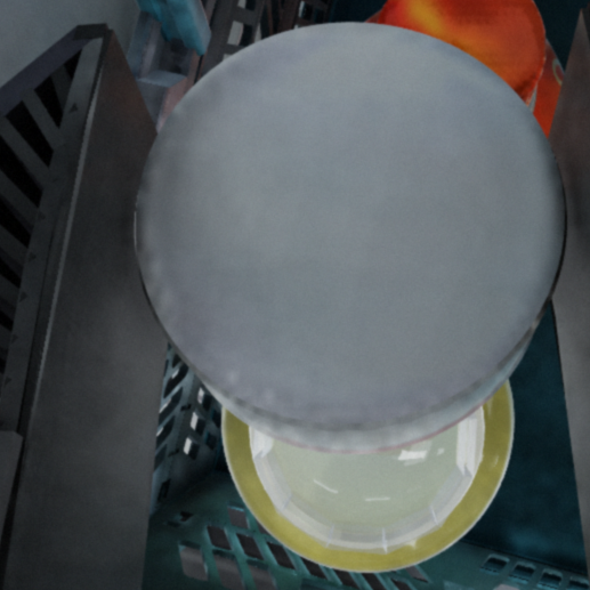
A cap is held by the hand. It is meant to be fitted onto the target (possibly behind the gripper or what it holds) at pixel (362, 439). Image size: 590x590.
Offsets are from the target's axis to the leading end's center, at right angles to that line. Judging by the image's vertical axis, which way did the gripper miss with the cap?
Up

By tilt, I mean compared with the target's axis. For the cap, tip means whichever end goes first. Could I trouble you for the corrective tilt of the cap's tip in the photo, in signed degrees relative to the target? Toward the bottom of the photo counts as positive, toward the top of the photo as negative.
-16°

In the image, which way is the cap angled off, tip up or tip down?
Tip down
